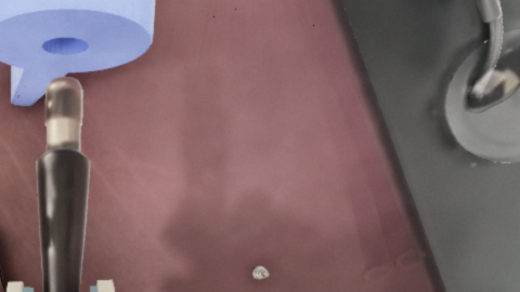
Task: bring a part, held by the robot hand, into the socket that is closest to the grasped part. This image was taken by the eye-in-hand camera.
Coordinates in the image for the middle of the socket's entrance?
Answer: [65, 46]

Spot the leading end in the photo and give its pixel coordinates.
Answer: [64, 83]

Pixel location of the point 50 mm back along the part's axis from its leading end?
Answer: [60, 250]

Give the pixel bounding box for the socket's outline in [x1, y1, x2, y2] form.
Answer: [41, 37, 88, 54]

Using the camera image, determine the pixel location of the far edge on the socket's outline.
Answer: [65, 54]

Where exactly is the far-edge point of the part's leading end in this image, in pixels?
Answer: [64, 91]

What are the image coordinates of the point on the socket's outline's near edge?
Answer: [65, 37]

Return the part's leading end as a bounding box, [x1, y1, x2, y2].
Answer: [46, 75, 81, 91]

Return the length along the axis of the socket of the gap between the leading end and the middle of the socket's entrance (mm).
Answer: 11.7 mm

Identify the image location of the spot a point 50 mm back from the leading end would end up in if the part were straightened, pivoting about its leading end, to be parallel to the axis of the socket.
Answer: [58, 251]

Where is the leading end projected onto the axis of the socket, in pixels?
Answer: [63, 87]

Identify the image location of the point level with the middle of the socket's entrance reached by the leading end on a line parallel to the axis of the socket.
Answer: [65, 41]

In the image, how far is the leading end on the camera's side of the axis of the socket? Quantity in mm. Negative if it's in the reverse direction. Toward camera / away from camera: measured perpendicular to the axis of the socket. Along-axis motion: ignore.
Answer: 3.9

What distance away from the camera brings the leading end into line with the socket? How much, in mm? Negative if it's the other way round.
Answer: 3.9

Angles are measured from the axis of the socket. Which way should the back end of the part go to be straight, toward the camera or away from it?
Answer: Away from the camera, by 10°.

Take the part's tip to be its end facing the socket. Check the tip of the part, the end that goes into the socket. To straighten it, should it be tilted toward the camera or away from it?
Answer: Toward the camera
